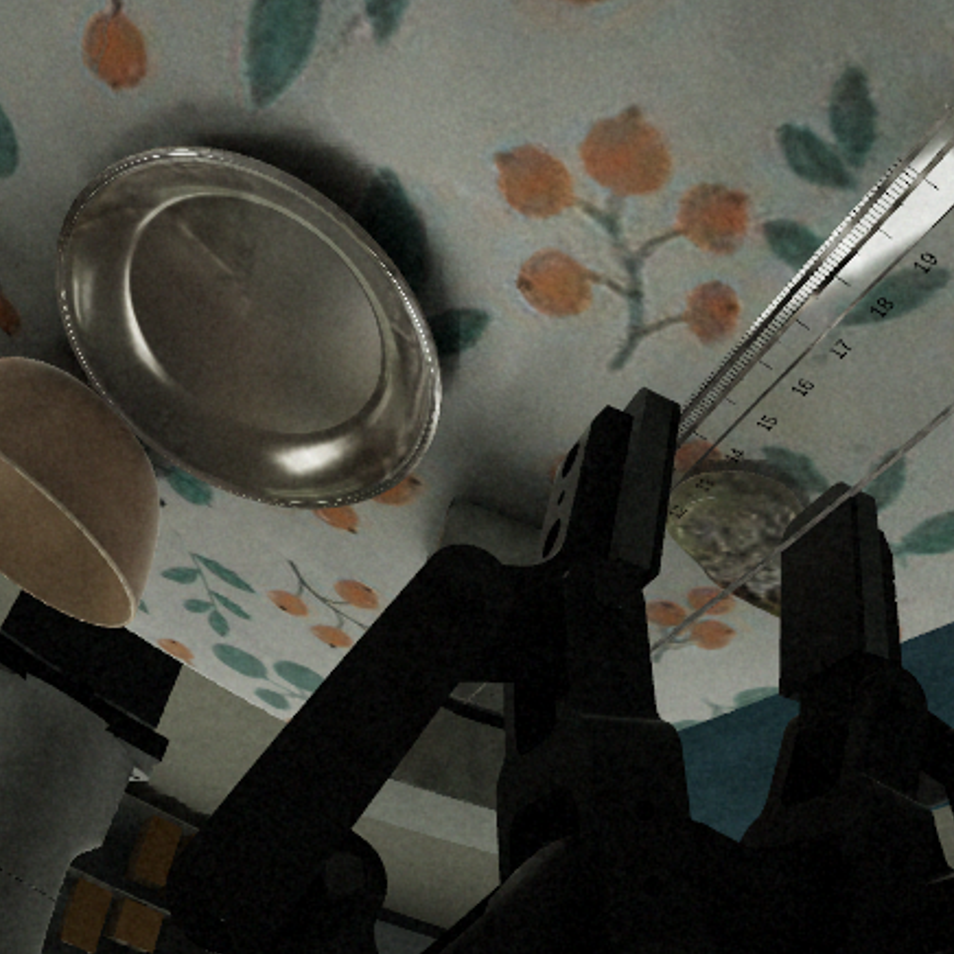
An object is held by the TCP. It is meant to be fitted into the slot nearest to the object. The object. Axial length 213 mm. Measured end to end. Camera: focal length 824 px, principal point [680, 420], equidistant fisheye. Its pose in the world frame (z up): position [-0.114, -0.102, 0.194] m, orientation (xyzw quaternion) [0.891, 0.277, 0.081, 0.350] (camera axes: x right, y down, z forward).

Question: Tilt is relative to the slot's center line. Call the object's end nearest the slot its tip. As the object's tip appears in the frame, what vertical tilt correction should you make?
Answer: Tip tilted down
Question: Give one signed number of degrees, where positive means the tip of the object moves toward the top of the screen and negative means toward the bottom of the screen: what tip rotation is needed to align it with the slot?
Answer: -4
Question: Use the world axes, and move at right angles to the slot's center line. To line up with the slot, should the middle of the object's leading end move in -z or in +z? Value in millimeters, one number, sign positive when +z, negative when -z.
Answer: 0.2
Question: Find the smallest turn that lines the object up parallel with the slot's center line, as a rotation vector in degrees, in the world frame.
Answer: [-4, 0, 4]
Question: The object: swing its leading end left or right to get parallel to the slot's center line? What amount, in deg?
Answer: 3 degrees right
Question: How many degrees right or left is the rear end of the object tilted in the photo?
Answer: 3° right.
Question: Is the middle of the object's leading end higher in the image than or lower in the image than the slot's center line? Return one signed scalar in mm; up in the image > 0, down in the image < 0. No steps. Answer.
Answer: 0.2
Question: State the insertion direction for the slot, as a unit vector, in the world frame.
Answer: [0.11, -0.99, 0.00]
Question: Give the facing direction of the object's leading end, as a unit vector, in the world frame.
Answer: [0.05, -1.00, -0.07]
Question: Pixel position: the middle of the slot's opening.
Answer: [489, 717]
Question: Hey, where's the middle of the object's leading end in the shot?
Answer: [492, 711]
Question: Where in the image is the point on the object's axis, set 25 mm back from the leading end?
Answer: [520, 686]
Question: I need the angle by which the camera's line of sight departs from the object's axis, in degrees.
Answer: 26
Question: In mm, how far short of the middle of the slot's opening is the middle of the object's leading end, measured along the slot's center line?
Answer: 4.2 mm
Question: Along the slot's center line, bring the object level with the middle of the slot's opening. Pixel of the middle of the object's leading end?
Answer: [488, 716]
